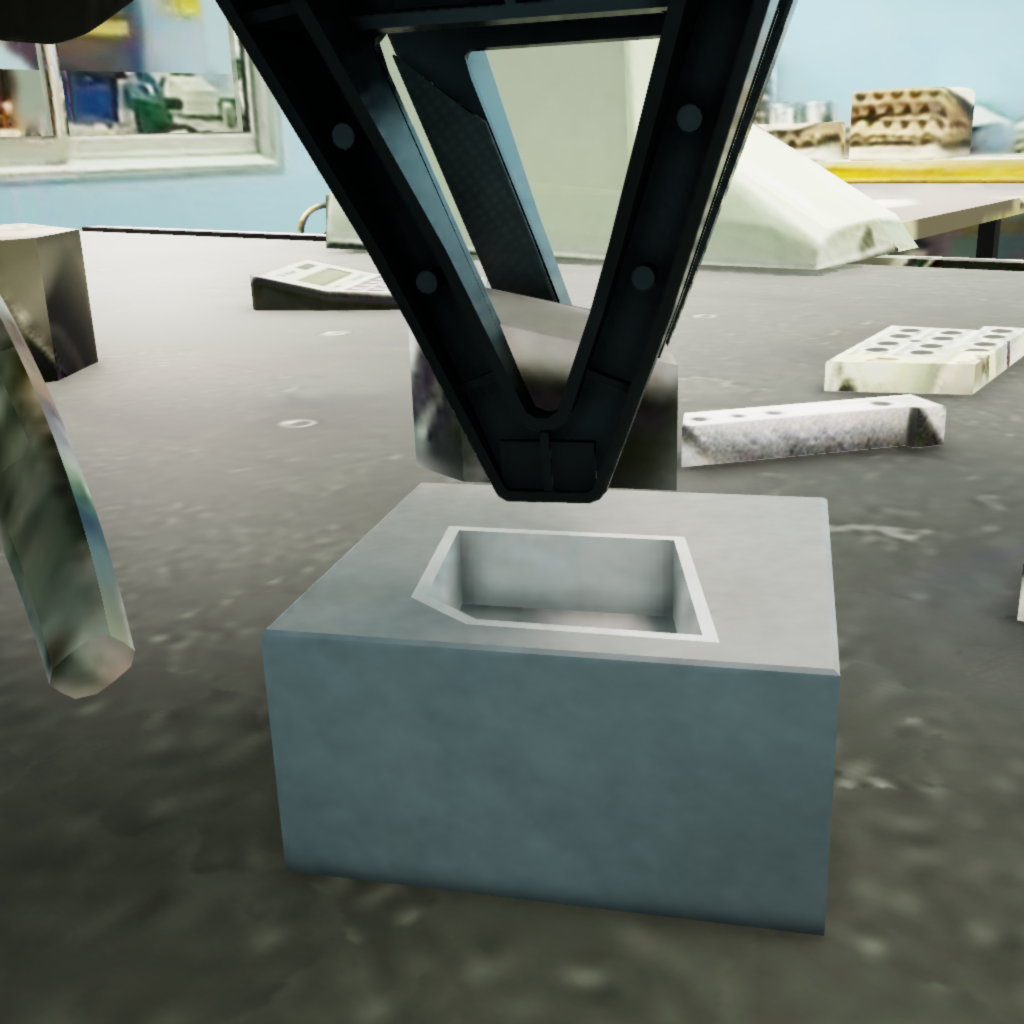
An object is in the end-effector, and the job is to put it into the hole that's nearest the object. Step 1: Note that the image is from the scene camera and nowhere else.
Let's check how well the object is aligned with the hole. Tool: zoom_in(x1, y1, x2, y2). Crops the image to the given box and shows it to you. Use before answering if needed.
zoom_in(280, 180, 810, 710)
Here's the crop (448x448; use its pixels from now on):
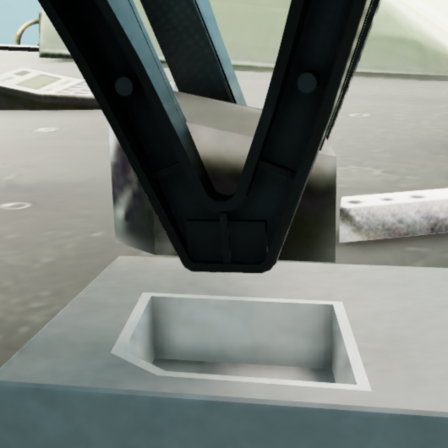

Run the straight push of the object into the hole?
Not yet. Shift the object 2.0 mm right. Then guide it straight in.

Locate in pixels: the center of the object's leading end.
(227, 229)

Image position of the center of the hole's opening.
(241, 334)

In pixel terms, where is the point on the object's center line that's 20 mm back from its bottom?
(224, 111)

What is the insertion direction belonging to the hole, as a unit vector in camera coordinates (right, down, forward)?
[0.03, 0.95, 0.31]

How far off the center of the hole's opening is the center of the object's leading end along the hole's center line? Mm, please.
18.8 mm

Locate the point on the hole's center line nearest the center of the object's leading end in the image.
(239, 230)

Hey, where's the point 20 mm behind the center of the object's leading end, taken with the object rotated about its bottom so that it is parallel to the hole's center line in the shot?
(224, 111)

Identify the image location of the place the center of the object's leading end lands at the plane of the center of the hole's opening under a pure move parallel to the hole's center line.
(229, 333)
